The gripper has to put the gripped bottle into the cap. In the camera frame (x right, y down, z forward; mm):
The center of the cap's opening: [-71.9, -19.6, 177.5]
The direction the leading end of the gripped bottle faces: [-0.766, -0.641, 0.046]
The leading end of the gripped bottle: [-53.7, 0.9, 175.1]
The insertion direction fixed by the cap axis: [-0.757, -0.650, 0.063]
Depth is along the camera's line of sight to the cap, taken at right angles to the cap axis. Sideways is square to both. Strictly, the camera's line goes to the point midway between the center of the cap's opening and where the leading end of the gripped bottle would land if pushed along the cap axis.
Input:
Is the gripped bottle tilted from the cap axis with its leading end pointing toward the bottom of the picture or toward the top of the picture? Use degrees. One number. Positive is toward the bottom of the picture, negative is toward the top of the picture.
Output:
1
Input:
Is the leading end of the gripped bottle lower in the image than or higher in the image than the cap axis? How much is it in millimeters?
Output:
Lower, 3.7 mm
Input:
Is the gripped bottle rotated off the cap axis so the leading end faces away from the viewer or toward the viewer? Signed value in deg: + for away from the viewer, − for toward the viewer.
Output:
-1
